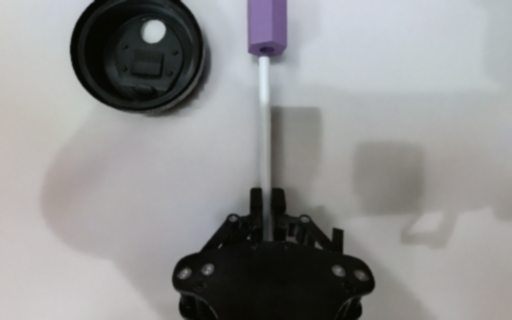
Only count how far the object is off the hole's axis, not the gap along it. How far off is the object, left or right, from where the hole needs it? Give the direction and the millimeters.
2.0 mm left
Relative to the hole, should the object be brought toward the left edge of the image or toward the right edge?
It should be brought toward the right edge.
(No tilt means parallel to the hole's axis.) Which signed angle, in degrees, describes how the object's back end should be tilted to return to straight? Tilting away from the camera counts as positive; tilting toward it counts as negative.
-2°
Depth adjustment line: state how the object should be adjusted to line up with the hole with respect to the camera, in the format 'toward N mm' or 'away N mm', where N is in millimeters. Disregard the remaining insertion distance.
toward 3.4 mm
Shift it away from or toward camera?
Toward
